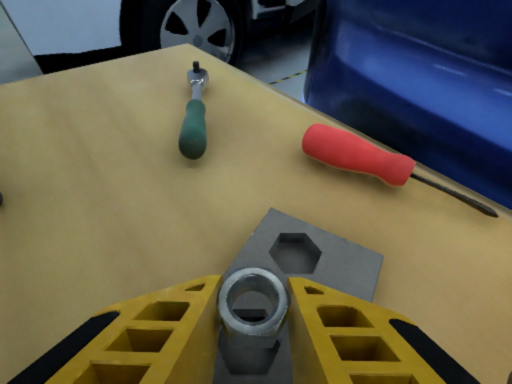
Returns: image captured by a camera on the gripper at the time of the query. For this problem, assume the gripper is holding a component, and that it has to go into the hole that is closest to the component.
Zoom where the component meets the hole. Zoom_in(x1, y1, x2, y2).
zoom_in(160, 244, 300, 384)
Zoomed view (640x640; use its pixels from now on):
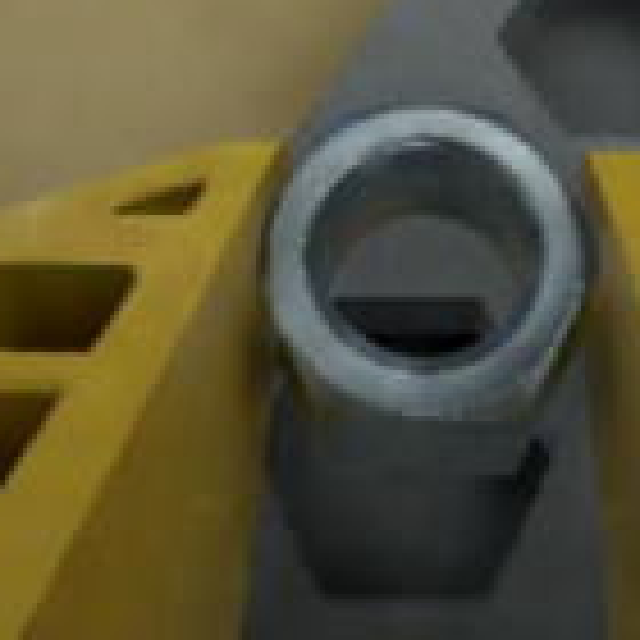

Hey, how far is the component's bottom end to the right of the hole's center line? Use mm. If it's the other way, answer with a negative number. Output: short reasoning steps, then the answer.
Leading end at (422, 317), hole at (406, 436)
Gap along the axis ≈ 22.6 mm
Pushed straight in, it lands at (425, 408)
Its miss has a component of 20.5 px to the right
Scale that way ≈ 11.34 px/mm
Offset = 20.5 / 11.34 = 1.8 mm
Answer: 1.8

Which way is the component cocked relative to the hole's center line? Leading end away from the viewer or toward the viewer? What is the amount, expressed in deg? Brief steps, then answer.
If it were straight, the component would be seen about 19° from end-on
It's seen about 23° from end-on
Its upper end leans 23 - 19 = 4° away from the viewer, so its leading end points toward the viewer
Answer: Toward, 4 degrees

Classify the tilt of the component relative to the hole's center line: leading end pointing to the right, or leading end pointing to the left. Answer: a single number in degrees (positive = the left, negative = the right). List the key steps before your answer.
Leading end at (422, 317)
10 mm back along its center line: (424, 255)
If it were straight, that would be at (421, 264)
The difference has a component of 3.5 px to the right
At about 14.39 px/mm, that's 3.5 / 14.39 = 0.2 mm
Its upper end leans asin(0.2 / 10) = 1° that way, so its leading end points to the left
Answer: 1

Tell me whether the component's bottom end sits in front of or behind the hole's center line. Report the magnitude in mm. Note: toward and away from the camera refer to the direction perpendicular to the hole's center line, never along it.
Behind, 2.0 mm

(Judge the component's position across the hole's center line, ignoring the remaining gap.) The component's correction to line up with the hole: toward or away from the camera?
Toward

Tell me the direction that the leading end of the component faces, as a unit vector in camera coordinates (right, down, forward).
[-0.02, 0.74, 0.67]

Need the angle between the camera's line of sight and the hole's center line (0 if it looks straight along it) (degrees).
15 degrees
